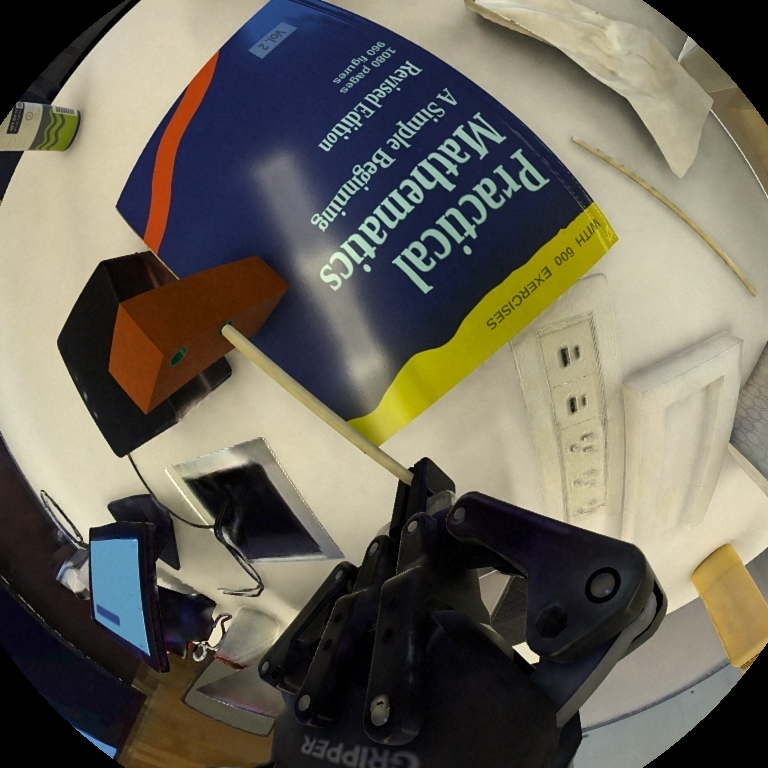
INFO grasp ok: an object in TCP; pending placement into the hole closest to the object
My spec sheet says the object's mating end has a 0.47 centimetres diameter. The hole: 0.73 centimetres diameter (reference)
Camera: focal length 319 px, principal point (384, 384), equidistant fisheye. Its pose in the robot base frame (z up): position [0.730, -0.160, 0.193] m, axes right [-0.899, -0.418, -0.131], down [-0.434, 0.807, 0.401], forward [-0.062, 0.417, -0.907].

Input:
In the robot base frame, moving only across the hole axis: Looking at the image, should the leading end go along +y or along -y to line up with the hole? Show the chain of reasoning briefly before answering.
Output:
Move down in the image ≈ -0.2 mm, along [0.27, 0.78, 0.57]
Move farther from the camera ≈ 8.7 mm, along [0.19, 0.54, -0.82]
y: -0.2 × 0.78 + 8.7 × 0.54 = 4.5 mm
Answer: +y
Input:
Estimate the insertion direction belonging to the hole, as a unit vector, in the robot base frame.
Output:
[0.95, -0.33, 0.00]
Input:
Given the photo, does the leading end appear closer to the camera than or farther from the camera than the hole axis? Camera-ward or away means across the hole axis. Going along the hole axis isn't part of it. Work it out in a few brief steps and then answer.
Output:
Leading end at (224, 327), hole at (225, 327)
Gap along the axis ≈ 2.3 mm
Pushed straight in, it lands at (220, 323)
Its miss has a component of 6.7 px closer to the camera
Scale that way ≈ 0.77 px/mm
Offset = 6.7 / 0.77 = 8.7 mm
Answer: Closer
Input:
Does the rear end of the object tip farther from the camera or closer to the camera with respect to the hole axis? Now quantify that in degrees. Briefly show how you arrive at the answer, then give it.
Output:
If it were straight, the object would be seen about 73° from end-on
It's seen about 77° from end-on
Its rear end leans 77 - 73 = 4° farther from the camera, so its leading end points closer to the camera
Answer: 4° farther
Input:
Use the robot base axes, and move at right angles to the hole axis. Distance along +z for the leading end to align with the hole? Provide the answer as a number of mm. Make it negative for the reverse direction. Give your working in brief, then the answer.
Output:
Move down in the image ≈ -0.2 mm, along [0.27, 0.78, 0.57]
Move farther from the camera ≈ 8.7 mm, along [0.19, 0.54, -0.82]
z: -0.2 × 0.57 + 8.7 × -0.82 = -7.2 mm
Answer: -7.2
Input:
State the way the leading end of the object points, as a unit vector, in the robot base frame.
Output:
[0.94, -0.32, 0.08]
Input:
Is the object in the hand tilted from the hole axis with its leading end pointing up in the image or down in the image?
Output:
Down
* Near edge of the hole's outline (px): (223, 326)
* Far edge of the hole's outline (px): (227, 329)
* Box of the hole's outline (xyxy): [218, 320, 232, 335]
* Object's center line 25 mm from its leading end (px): (276, 372)
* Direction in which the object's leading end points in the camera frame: [-0.73, -0.64, -0.26]
